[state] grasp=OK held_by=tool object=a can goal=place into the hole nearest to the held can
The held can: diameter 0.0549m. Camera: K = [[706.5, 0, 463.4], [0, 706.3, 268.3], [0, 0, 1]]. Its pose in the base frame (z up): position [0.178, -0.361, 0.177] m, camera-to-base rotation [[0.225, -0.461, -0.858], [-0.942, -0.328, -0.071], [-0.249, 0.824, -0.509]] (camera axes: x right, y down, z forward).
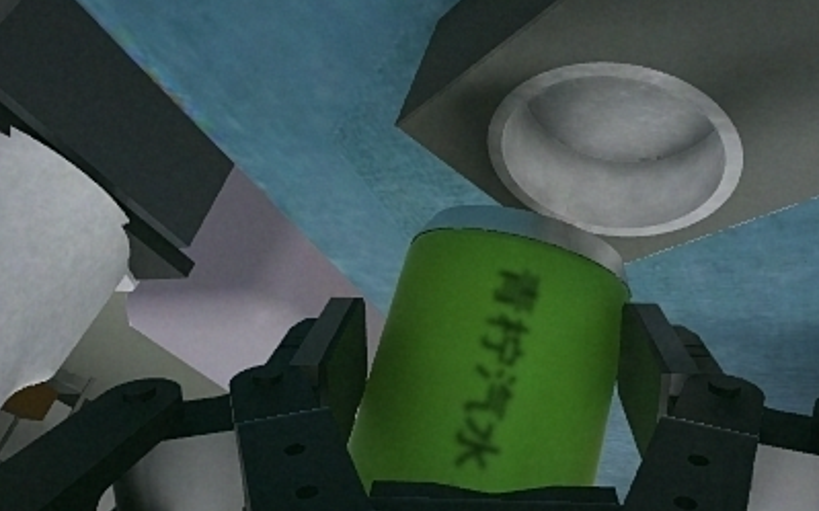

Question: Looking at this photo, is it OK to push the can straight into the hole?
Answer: Not yet. Tilt the can's rear end 14° to the near side, pivoting on its leading end. Move the can 15.9 mm right. Then push it straight in.
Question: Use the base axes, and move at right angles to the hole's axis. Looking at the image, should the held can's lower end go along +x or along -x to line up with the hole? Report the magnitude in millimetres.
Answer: +x, 2.9 mm
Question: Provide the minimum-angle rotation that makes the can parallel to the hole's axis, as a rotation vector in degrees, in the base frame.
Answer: [-2, 14, 0]
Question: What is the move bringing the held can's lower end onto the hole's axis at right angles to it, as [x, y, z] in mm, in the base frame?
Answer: [2.9, -15.7, 0.0]
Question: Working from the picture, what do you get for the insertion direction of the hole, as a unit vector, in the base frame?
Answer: [0.00, 0.00, -1.00]
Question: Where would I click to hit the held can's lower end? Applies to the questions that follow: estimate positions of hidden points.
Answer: (525, 248)
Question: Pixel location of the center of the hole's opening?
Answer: (608, 161)
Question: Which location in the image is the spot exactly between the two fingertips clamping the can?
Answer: (492, 345)
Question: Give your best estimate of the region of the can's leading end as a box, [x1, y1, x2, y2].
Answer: [428, 203, 626, 285]
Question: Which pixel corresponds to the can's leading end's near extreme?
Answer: (528, 209)
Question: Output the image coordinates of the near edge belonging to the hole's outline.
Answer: (632, 78)
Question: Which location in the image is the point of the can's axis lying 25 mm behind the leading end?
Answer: (500, 345)
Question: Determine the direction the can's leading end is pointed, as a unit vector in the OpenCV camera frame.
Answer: [0.26, -0.92, 0.28]
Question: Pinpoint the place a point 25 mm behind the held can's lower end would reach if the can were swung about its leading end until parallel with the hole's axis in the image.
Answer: (502, 337)
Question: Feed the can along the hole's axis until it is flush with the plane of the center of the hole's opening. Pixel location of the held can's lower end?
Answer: (550, 148)
